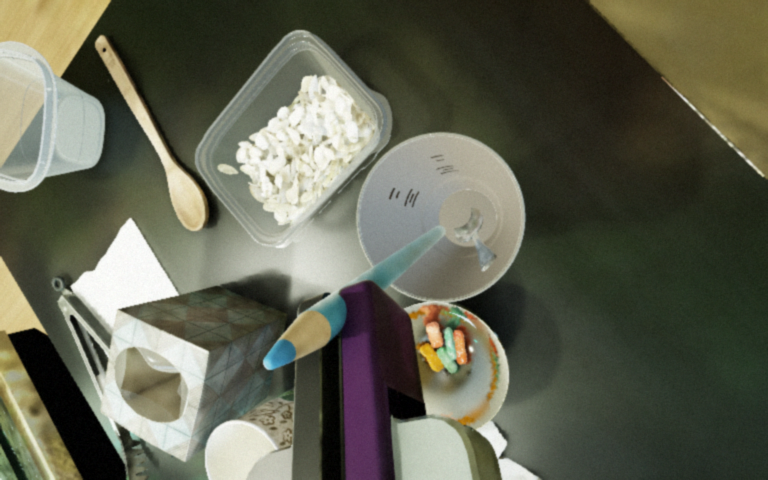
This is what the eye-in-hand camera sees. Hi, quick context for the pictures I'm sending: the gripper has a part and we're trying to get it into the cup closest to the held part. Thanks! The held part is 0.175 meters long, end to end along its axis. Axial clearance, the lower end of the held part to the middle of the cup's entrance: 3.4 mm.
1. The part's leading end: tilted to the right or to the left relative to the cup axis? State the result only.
left
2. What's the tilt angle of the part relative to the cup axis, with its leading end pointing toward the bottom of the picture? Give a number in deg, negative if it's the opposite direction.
-4
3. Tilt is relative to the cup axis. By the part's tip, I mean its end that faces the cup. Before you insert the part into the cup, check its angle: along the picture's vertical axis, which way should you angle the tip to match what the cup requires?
Down
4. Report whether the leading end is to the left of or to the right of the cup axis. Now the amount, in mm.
right, 3.4 mm
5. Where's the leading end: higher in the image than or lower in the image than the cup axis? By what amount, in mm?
lower, 7.0 mm
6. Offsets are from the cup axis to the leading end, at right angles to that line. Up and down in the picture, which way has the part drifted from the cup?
Down
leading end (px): (439,231)
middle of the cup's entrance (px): (435,218)
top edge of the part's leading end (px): (439,225)
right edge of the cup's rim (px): (521,219)
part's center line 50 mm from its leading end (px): (424,243)
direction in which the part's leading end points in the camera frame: [0.27, -0.13, 0.95]
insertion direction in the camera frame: [0.31, -0.06, 0.95]
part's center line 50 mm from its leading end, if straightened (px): (420,235)
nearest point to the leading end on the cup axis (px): (433,218)
